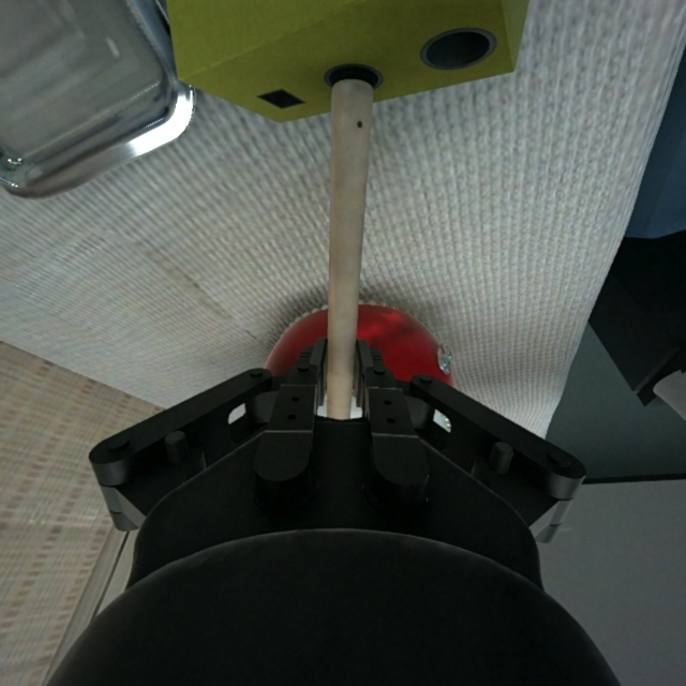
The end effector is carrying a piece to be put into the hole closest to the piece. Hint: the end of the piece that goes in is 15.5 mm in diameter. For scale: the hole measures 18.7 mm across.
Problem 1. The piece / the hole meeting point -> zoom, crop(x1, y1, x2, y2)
crop(250, 50, 480, 280)
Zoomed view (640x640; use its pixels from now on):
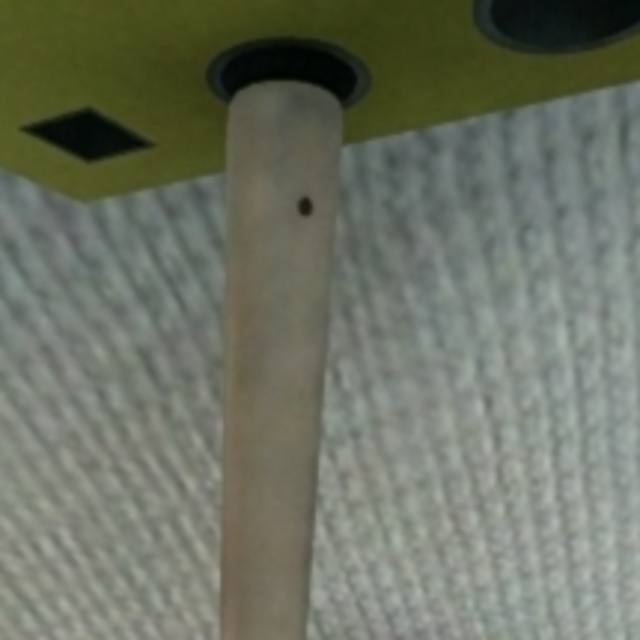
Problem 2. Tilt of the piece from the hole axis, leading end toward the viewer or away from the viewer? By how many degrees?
6.2 degrees toward
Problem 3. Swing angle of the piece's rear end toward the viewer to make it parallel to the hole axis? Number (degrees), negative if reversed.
6.2
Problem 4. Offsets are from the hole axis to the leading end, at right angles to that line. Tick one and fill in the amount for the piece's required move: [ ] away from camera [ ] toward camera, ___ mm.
Away from camera, 4.2 mm
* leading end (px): [286, 94]
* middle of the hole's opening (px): [288, 81]
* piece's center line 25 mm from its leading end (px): [277, 317]
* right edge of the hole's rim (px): [357, 84]
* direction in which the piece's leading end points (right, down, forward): [0.04, -0.88, -0.48]
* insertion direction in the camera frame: [0.03, -0.92, -0.38]
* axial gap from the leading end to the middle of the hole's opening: 2.9 mm
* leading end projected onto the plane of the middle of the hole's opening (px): [287, 66]
